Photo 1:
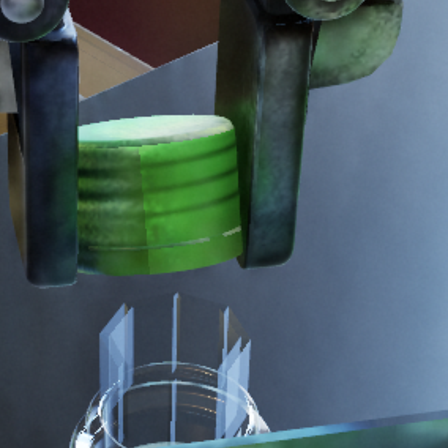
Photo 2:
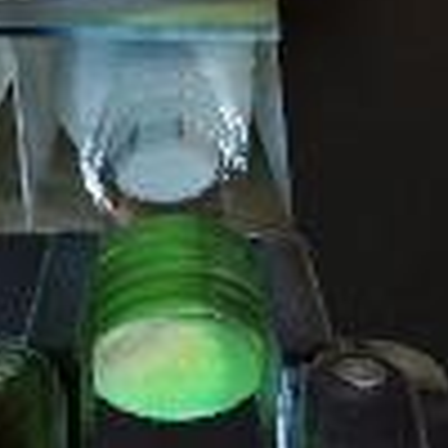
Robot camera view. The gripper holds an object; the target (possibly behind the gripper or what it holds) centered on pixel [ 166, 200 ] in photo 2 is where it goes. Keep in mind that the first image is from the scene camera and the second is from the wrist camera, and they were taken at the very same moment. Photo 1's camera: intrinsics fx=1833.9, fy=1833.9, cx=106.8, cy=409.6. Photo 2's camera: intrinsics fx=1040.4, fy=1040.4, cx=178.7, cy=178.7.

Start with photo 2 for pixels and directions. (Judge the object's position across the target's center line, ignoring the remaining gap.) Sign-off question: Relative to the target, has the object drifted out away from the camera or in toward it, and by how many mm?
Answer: Out away from the camera, 8.4 mm

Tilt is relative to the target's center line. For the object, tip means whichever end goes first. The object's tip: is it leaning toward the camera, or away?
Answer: toward

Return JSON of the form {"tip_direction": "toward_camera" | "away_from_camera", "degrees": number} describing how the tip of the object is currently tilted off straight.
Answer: {"tip_direction": "toward_camera", "degrees": 24}

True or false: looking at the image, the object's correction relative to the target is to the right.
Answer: False

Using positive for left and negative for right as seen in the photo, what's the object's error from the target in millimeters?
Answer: -0.8 mm
